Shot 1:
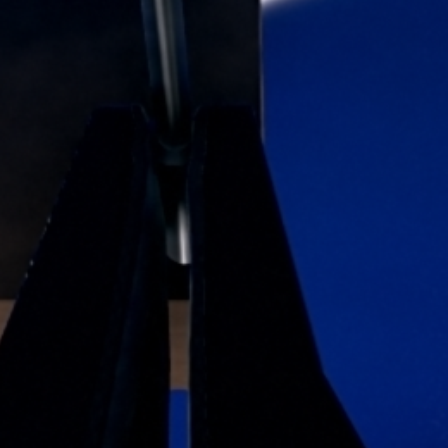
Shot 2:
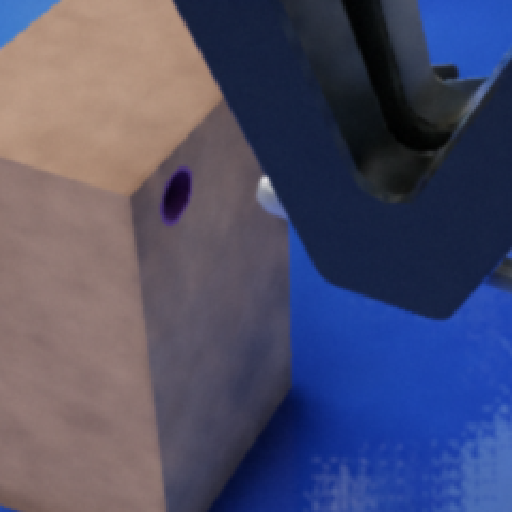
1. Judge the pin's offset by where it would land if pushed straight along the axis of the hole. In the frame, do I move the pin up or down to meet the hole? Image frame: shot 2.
down

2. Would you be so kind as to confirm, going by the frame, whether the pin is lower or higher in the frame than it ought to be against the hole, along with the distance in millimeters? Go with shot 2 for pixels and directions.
Higher, 3.3 mm

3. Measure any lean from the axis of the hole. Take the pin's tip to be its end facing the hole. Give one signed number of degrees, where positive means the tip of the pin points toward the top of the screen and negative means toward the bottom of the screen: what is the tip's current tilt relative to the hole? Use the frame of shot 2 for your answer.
3

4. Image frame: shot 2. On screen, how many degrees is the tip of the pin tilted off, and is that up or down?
3°, up

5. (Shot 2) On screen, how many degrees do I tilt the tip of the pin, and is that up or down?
3°, down

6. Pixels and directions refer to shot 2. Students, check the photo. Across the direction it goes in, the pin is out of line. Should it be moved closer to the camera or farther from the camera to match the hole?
Farther

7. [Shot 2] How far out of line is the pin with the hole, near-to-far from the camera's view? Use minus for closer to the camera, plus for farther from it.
-3.7 mm

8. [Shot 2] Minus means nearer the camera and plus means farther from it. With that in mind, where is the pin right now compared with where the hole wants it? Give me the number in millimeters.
-3.7 mm

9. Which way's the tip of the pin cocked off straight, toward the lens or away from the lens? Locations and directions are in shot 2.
Toward

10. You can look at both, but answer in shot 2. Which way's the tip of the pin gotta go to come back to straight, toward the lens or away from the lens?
Away

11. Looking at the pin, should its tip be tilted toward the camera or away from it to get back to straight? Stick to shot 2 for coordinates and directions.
away
